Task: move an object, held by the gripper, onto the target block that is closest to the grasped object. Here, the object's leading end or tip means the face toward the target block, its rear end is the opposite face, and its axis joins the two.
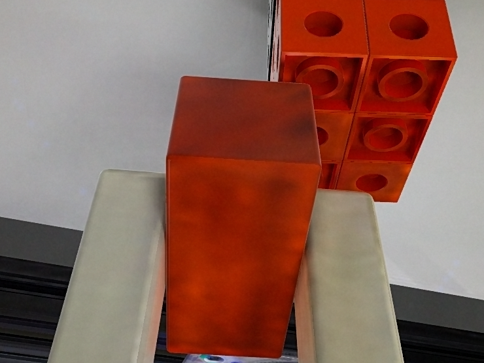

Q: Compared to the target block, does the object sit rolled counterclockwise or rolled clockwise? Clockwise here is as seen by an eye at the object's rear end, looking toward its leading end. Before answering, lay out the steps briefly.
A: Across its leading end, its midline runs from [178, 182] to [292, 190]
Matched to the target block, that would run from [178, 185] to [293, 188]
So it's rolled about 3° clockwise
So: Clockwise
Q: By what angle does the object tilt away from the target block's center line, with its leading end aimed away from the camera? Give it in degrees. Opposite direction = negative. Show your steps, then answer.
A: If it were straight, the object would be seen about 55° from end-on
It's seen about 39° from end-on
Its rear end leans 55 - 39 = 16° closer to the camera, so its leading end points farther from the camera
So: 16
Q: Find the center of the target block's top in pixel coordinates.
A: [348, 138]
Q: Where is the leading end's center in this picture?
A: [235, 186]
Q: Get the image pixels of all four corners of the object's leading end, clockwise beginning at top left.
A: [179, 72], [311, 83], [277, 273], [177, 266]
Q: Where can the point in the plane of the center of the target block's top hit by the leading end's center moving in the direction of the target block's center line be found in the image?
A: [237, 139]
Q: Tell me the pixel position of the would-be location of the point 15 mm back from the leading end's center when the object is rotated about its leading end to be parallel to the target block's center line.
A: [233, 239]
